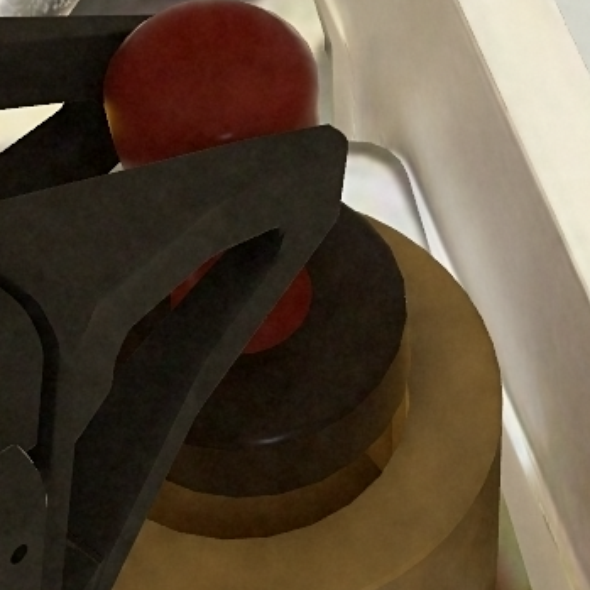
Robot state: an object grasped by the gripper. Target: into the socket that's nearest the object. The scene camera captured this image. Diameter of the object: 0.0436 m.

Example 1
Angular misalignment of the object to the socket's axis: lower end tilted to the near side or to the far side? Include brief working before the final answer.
Lower end at (251, 363)
50 mm back along its center line: (220, 150)
If it were straight, that would be at (240, 136)
The difference has a component of 13.2 px to the near side
At about 6.17 px/mm, that's 13.2 / 6.17 = 2.1 mm
Its tail end leans asin(2.1 / 50) = 2° that way, so its lower end points to the far side
So: far side

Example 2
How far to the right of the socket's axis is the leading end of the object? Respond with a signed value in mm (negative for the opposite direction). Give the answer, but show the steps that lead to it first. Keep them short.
Lower end at (251, 363), socket at (238, 396)
Gap along the axis ≈ 5.2 mm
Pushed straight in, it lands at (252, 385)
Its miss has a component of 14.2 px right
Scale that way ≈ 7.27 px/mm
Offset = 14.2 / 7.27 = 2.0 mm
So: 2.0

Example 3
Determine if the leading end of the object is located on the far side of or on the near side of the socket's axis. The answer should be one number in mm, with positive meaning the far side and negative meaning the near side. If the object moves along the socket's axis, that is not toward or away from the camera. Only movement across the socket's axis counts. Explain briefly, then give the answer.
Lower end at (251, 363), socket at (238, 396)
Gap along the axis ≈ 5.2 mm
Pushed straight in, it lands at (252, 385)
Its miss has a component of 10.2 px to the far side
Scale that way ≈ 5.95 px/mm
Offset = 10.2 / 5.95 = 1.7 mm
So: 1.7

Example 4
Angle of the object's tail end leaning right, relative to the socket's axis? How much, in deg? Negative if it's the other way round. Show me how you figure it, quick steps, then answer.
Lower end at (251, 363)
50 mm back along its center line: (220, 150)
If it were straight, that would be at (240, 136)
The difference has a component of 20.4 px left
At about 7.87 px/mm, that's 20.4 / 7.87 = 2.6 mm
Its tail end leans asin(2.6 / 50) = 3° that way, so its lower end points right
So: -3

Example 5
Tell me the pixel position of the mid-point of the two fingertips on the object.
(256, 112)

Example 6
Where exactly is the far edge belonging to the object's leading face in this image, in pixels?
(243, 231)

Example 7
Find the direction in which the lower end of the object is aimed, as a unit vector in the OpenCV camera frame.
[0.07, 0.55, 0.83]

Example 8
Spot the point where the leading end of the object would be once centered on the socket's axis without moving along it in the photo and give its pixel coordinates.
(237, 374)
